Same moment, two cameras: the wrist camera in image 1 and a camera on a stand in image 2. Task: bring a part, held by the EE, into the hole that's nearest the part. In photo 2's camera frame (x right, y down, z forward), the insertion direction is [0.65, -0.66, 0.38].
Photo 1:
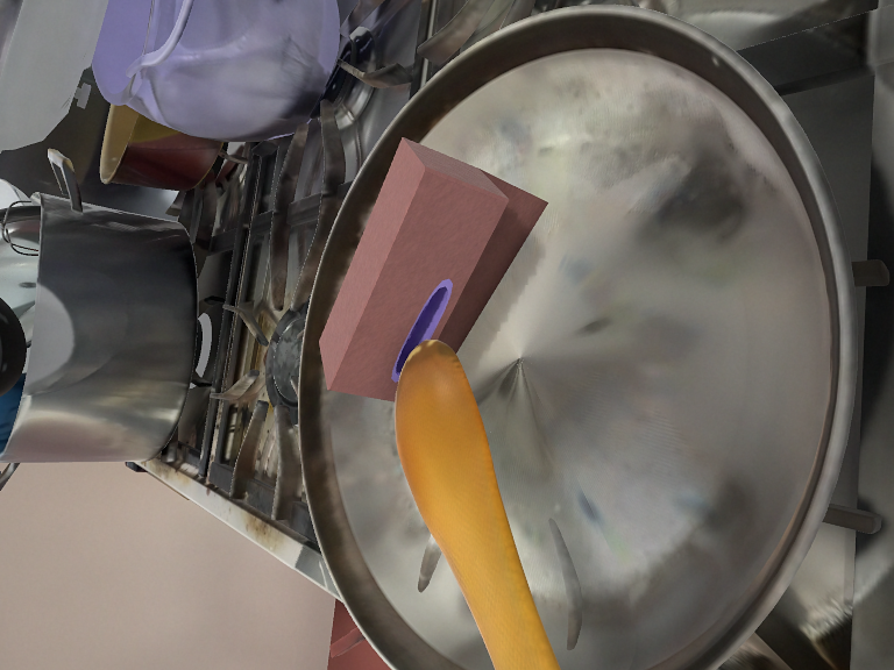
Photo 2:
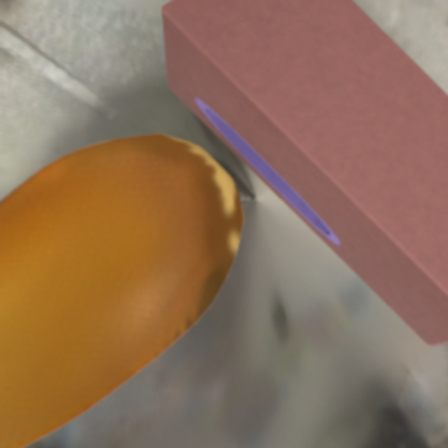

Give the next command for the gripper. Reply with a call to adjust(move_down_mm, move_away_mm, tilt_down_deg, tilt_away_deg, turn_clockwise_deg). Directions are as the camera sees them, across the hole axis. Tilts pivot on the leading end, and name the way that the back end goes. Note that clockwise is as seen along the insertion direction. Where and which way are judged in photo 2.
adjust(9.1, 2.0, 0, -1, 0)
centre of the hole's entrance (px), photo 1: [421, 333]
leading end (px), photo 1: [408, 361]
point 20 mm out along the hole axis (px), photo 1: [434, 364]
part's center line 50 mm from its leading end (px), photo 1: [446, 458]
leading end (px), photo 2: [217, 164]
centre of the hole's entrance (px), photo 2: [267, 172]
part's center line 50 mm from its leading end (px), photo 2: [27, 322]
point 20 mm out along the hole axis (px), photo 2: [204, 228]
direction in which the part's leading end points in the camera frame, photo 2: [0.66, -0.66, 0.37]
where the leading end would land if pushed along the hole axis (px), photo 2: [243, 141]
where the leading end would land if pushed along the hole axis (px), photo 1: [403, 348]

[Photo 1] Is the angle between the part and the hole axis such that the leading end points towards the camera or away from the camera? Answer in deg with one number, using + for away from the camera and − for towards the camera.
-1

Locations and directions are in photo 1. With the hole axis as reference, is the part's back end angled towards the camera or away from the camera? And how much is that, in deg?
away, 1°
